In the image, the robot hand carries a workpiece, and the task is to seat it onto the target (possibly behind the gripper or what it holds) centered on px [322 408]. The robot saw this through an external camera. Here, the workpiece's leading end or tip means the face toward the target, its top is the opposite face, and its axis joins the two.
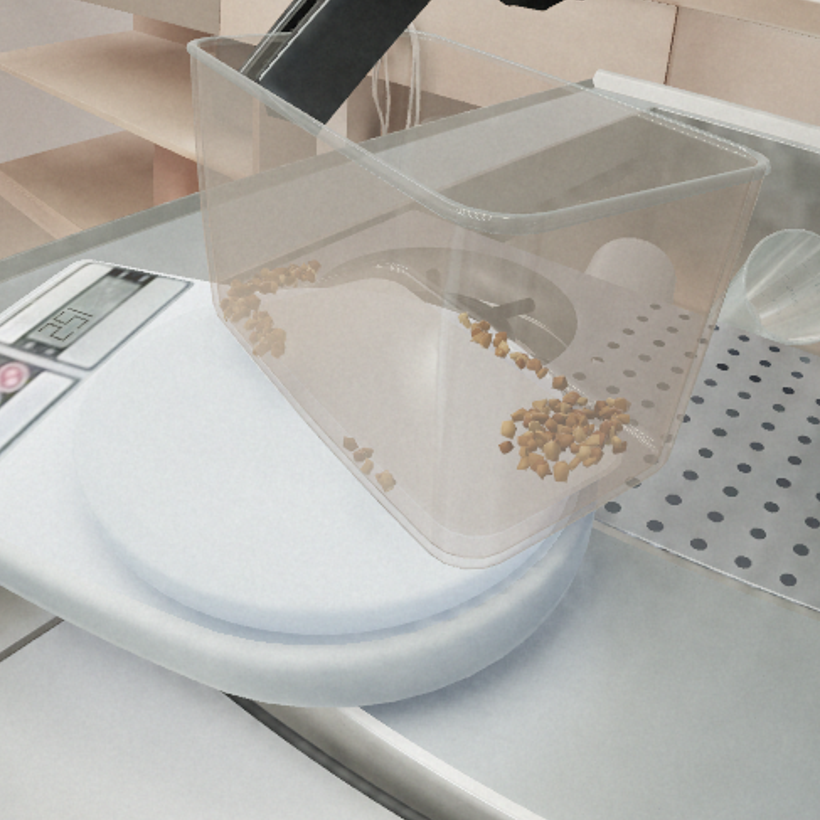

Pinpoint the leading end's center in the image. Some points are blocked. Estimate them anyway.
(414,381)
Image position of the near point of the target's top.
(315,610)
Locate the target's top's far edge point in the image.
(332,286)
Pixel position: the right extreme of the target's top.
(570,407)
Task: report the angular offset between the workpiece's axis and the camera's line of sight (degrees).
55
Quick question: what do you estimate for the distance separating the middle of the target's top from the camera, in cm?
22.4 cm
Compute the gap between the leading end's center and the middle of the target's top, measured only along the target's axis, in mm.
10
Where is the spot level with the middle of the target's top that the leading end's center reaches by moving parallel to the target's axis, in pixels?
(413,411)
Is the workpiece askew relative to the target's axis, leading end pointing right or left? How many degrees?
1 deg left
